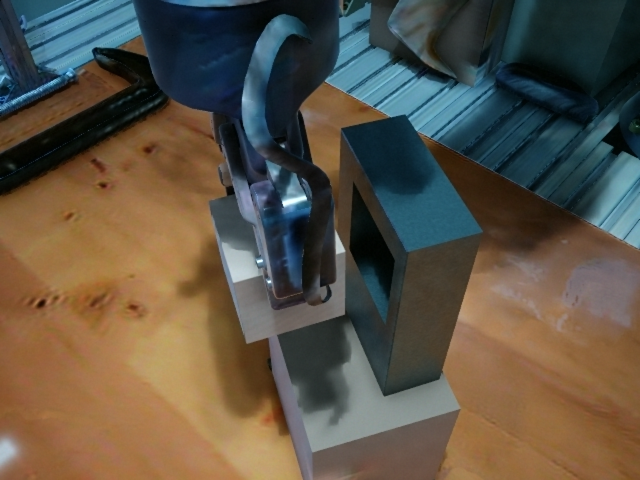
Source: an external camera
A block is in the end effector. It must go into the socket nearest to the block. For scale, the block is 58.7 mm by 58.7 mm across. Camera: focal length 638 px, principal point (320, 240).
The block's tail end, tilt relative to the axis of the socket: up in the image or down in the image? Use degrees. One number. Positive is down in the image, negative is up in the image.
1
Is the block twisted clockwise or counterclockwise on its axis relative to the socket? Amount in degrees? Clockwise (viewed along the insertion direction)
0 deg
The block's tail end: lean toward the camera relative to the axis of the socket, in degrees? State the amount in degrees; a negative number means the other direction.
-1
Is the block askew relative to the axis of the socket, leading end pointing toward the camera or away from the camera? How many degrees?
toward, 1 deg
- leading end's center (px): (327, 245)
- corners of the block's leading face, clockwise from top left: (310, 174), (345, 251), (345, 314), (313, 241)
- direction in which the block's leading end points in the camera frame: [0.95, -0.26, 0.19]
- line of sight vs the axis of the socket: 74 deg
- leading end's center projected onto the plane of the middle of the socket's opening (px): (364, 236)
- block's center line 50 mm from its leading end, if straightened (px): (242, 267)
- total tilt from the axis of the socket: 2 deg
